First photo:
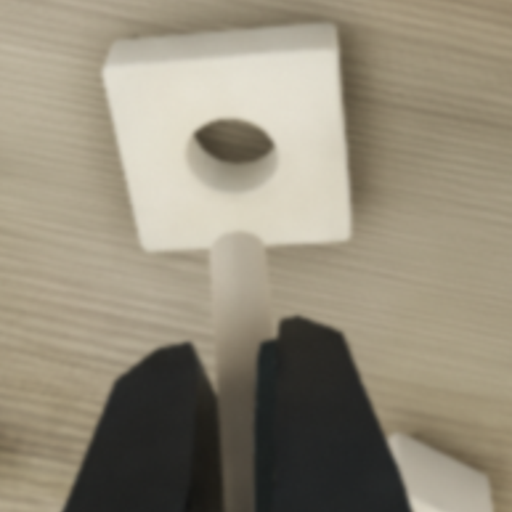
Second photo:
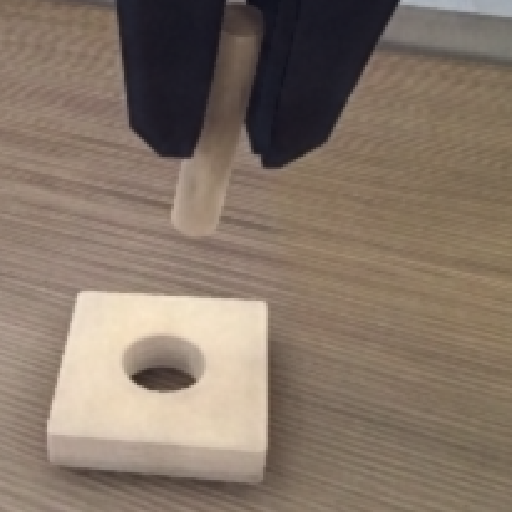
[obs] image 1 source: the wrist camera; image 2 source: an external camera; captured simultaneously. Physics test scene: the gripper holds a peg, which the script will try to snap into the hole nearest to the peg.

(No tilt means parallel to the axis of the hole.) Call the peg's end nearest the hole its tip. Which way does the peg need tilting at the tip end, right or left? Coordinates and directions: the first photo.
Right

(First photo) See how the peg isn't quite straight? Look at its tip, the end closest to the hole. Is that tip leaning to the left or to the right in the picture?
Left

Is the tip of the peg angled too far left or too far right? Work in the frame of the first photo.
Too far left

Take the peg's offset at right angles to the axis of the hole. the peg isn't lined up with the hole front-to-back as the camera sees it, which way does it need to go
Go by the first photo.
back, away from the camera

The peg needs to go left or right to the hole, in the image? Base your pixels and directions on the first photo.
Left

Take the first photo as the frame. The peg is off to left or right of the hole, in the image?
Right

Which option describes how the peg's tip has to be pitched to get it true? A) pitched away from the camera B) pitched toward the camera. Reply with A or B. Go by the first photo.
A

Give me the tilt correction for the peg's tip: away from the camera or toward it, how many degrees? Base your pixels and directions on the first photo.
Away from the camera, 9°
